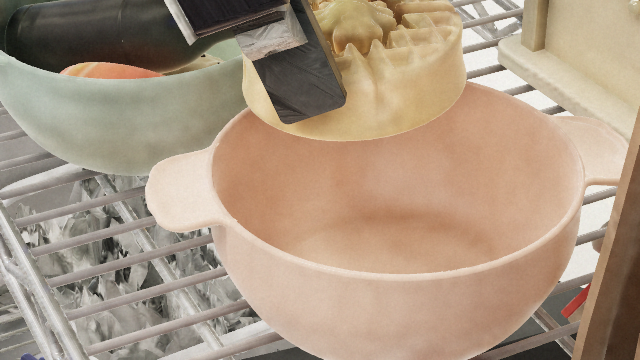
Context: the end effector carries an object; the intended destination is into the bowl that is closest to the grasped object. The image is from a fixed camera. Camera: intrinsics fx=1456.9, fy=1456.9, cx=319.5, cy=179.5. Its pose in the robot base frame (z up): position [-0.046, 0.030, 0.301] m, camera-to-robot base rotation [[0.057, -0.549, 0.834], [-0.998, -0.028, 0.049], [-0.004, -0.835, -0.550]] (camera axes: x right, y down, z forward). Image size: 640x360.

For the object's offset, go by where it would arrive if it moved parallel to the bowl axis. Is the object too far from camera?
Yes
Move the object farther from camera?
No
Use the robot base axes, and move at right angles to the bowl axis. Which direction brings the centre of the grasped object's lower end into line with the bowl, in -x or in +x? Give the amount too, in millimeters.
27.9 mm -x
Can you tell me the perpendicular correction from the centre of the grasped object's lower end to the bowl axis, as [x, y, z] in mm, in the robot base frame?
[-27.9, -13.6, 0.0]
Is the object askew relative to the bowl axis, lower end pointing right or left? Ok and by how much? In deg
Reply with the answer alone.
4.2° right
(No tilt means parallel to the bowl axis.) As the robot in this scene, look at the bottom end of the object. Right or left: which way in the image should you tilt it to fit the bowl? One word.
left
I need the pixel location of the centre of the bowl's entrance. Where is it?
[394, 163]
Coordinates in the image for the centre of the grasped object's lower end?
[354, 86]
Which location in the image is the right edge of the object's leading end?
[466, 80]
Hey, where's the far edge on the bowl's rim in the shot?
[394, 73]
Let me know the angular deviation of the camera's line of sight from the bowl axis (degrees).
57.3
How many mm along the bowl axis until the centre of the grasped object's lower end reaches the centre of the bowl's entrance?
11.5 mm
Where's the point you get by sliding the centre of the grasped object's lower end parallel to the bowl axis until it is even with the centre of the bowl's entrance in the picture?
[354, 116]
